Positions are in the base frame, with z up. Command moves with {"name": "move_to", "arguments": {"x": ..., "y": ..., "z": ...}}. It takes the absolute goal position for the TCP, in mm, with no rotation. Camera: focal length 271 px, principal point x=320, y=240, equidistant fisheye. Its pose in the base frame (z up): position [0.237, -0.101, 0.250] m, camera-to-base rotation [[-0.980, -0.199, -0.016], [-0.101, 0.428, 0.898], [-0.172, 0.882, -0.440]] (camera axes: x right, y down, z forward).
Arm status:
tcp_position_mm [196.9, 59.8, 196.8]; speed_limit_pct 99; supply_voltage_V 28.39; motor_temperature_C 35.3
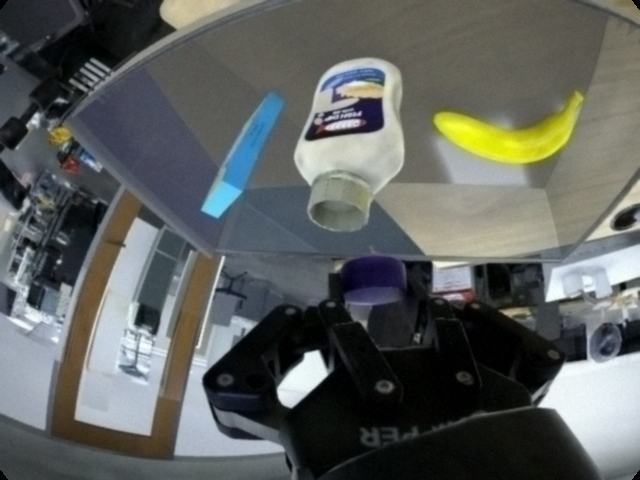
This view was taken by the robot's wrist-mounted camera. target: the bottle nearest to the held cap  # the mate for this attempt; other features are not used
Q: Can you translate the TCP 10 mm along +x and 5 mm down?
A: {"name": "move_to", "arguments": {"x": 206.9, "y": 59.8, "z": 191.8}}
